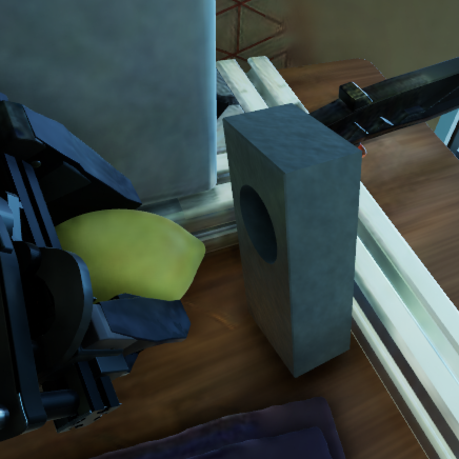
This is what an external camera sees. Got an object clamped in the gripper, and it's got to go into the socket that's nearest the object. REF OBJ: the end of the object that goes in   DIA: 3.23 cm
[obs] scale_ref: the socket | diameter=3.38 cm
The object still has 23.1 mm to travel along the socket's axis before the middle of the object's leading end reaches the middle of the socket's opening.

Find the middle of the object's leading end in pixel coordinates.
(204, 247)
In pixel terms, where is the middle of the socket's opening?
(257, 225)
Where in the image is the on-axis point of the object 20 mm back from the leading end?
(151, 260)
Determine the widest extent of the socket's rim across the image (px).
84 px
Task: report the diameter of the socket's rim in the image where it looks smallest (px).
26 px
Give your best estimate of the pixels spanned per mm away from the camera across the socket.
0.8
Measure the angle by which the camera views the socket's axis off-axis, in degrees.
72°
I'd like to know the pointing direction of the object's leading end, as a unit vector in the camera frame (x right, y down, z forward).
[0.74, -0.23, 0.64]
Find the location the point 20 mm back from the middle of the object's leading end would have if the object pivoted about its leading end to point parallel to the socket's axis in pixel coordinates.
(150, 266)
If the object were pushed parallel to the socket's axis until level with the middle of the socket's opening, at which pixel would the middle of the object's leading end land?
(259, 228)
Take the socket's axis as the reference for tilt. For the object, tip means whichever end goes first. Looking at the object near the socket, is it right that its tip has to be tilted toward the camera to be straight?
Yes
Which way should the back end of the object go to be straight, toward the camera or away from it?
Away from the camera, by 11°.
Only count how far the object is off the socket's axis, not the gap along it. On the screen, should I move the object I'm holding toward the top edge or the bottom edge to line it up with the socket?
top
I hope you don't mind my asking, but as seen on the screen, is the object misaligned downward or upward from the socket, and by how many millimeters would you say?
Downward, 2 mm
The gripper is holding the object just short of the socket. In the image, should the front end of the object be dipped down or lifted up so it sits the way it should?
up
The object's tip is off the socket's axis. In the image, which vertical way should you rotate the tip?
Up
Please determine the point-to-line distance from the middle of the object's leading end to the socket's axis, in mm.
2 mm
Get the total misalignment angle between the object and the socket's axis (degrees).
12°
